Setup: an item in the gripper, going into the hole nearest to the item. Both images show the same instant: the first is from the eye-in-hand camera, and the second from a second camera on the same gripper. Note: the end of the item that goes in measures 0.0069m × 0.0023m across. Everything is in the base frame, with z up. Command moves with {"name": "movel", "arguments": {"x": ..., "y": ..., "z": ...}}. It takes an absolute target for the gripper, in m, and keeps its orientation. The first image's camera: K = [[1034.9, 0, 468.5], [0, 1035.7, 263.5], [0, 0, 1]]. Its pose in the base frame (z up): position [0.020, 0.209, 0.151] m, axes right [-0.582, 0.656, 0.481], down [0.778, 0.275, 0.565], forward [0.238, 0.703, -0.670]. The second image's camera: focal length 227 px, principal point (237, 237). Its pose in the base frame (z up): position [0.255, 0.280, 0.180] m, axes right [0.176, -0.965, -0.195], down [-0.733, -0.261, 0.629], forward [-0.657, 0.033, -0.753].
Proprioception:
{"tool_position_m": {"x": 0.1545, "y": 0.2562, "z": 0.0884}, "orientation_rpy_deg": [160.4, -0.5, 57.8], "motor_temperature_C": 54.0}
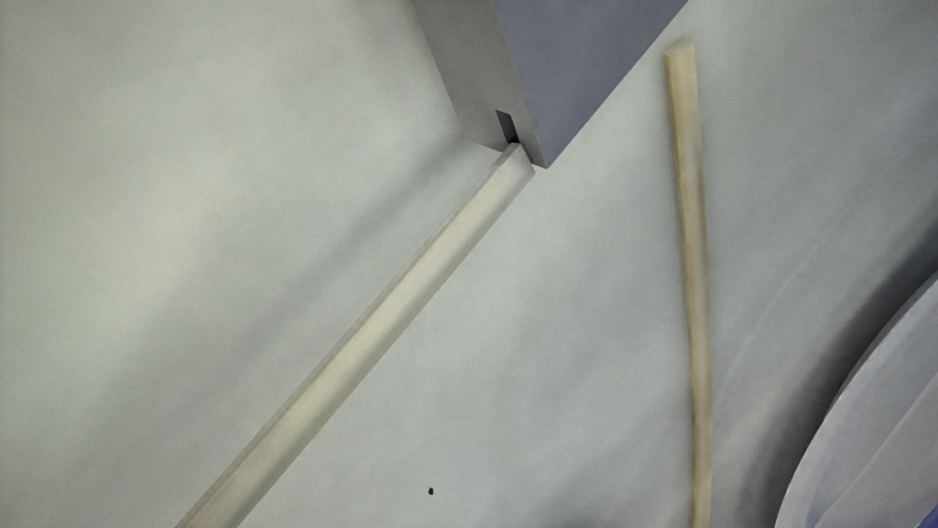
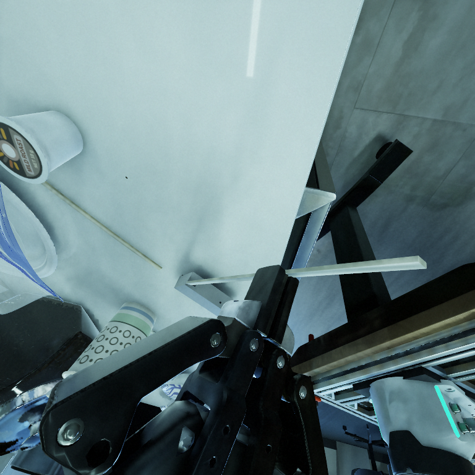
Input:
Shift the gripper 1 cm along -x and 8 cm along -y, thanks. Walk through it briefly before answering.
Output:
Now at {"x": 0.1545, "y": 0.2562, "z": 0.0884}
Move by {"x": -0.0100, "y": -0.0800, "z": 0.0000}
x: 0.1545 - 0.0100 = 0.1445
y: 0.2562 - 0.0800 = 0.1762
z: 0.0884 + 0.0000 = 0.0884
=> {"name": "movel", "arguments": {"x": 0.1445, "y": 0.1762, "z": 0.0884}}
